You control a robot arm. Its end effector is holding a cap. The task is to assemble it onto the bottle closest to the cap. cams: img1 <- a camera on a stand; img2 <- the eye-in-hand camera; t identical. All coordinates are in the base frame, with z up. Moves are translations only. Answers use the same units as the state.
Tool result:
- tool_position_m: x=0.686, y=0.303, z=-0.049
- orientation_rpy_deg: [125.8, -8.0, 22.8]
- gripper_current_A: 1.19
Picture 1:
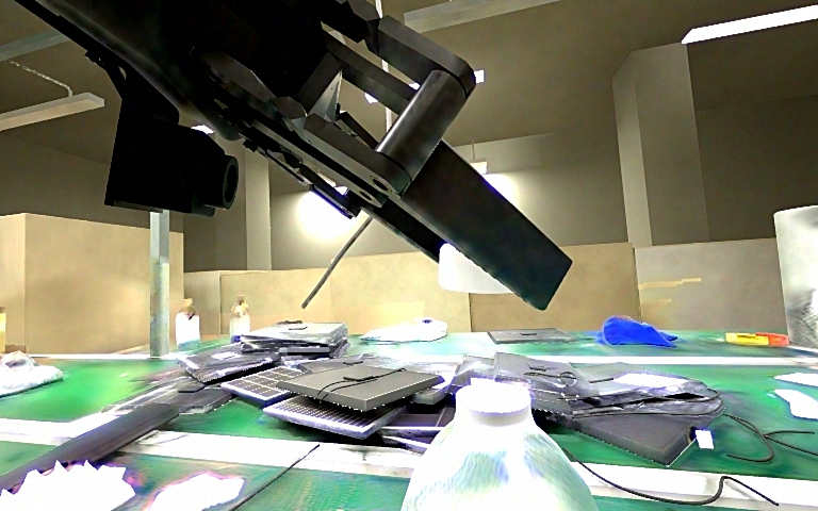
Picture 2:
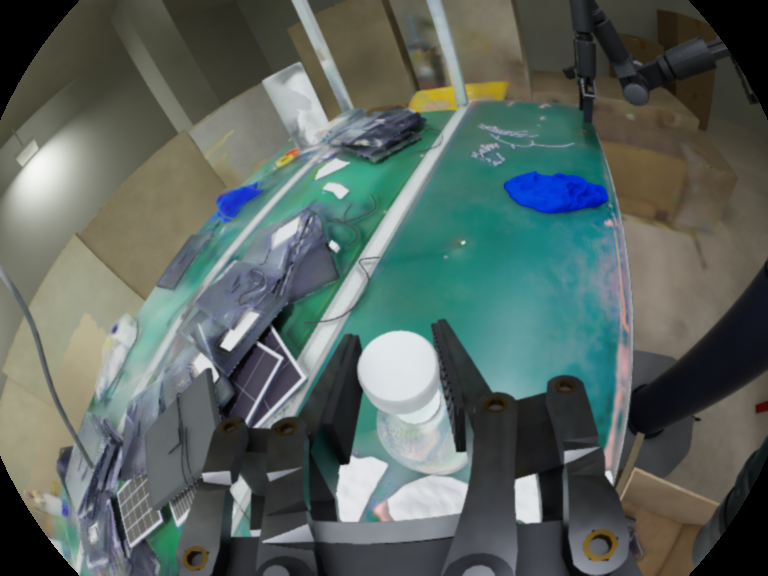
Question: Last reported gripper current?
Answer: 1.19 A
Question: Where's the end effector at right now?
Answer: x=0.686, y=0.303, z=-0.049
